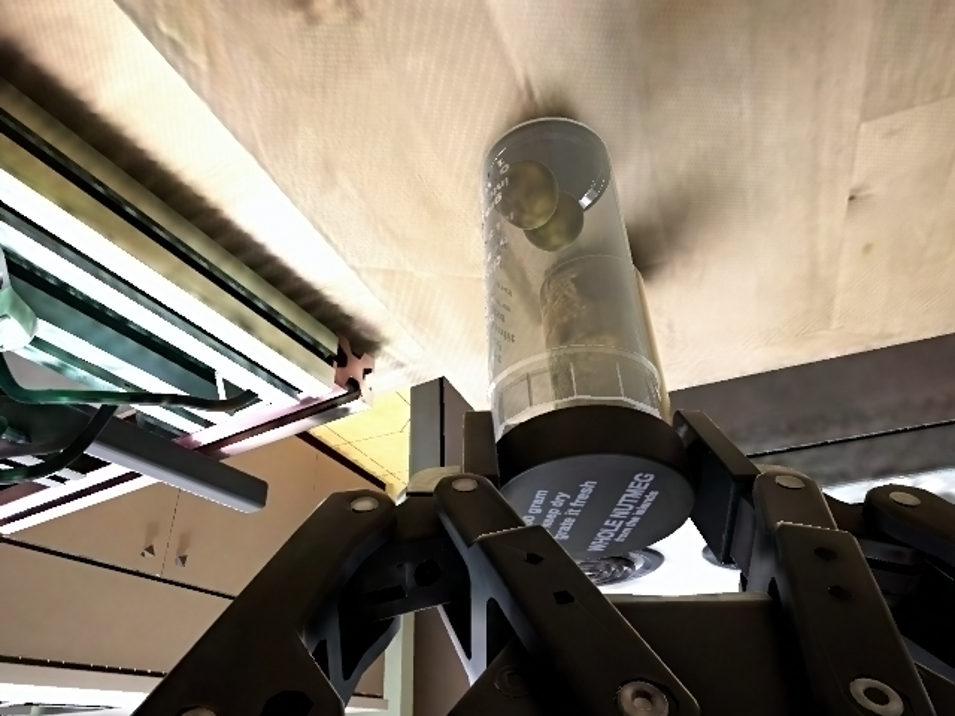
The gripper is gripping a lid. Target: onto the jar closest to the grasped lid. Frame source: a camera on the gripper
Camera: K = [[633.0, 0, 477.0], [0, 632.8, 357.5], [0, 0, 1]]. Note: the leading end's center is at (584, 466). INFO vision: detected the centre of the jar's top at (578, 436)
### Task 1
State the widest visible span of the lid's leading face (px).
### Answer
200 px
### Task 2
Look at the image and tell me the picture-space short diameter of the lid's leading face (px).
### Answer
111 px
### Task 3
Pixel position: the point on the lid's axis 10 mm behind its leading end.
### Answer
(589, 500)
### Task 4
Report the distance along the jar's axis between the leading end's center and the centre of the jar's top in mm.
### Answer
8.3 mm
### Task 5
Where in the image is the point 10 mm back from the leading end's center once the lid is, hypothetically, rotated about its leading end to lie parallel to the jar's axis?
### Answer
(589, 504)
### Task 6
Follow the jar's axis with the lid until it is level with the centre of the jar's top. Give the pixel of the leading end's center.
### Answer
(580, 436)
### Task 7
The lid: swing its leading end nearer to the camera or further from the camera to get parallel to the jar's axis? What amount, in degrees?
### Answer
Nearer, 11°
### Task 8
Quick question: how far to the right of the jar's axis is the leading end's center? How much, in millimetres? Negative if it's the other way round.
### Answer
0.4
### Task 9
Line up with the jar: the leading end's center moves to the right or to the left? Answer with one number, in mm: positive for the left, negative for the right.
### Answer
0.4
